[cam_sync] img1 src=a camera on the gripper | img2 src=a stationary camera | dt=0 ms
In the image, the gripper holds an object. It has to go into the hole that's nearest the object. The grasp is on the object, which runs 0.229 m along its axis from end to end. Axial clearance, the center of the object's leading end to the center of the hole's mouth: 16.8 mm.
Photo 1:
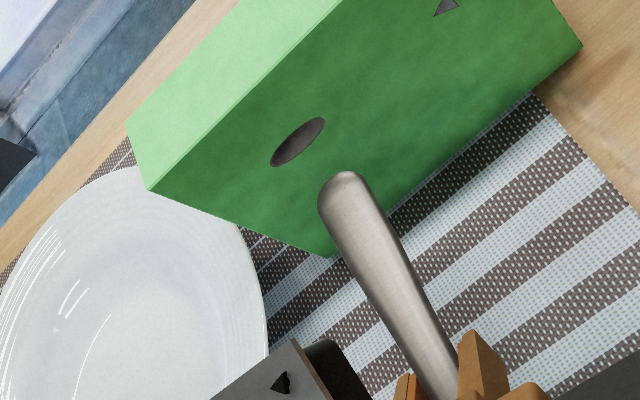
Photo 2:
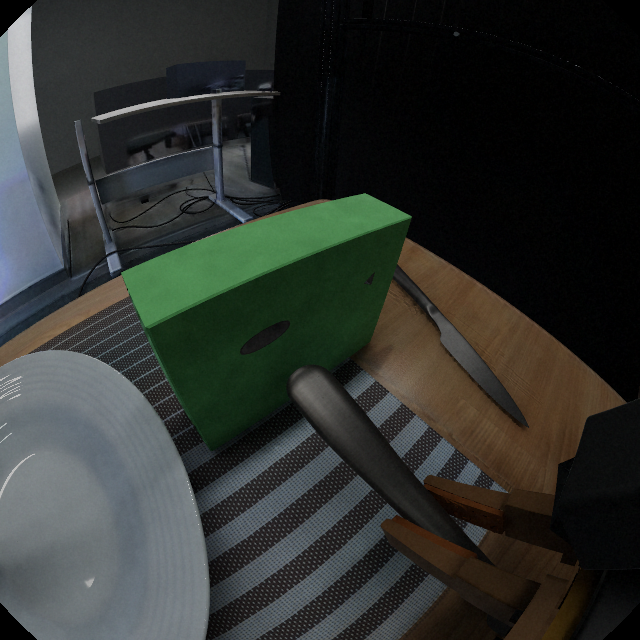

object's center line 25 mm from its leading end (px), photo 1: (365, 240)
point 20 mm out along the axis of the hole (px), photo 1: (319, 185)
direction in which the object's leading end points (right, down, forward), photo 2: [-0.62, -0.68, 0.38]
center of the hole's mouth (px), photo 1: (296, 142)
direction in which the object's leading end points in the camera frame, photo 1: [-0.42, -0.79, 0.45]
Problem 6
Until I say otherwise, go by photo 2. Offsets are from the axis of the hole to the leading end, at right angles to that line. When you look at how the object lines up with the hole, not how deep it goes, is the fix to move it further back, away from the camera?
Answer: No
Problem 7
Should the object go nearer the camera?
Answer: Yes
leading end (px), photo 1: (331, 178)
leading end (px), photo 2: (297, 369)
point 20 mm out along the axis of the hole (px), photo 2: (298, 370)
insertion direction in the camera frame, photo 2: [-0.68, -0.58, 0.46]
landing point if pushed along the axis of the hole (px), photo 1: (312, 142)
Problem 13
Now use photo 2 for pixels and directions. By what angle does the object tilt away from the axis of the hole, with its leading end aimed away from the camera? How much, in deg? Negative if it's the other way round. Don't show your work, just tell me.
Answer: -6
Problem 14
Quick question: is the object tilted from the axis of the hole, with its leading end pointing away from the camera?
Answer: no
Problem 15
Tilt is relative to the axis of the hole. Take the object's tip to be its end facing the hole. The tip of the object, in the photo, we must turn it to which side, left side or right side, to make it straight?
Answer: left
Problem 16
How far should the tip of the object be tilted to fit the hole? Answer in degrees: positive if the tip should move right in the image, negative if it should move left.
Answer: -6°
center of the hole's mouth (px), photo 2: (266, 337)
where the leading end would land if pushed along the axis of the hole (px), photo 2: (271, 342)
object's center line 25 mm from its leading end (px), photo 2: (339, 419)
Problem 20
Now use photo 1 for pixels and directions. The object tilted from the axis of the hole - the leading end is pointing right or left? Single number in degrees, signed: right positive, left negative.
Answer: 0
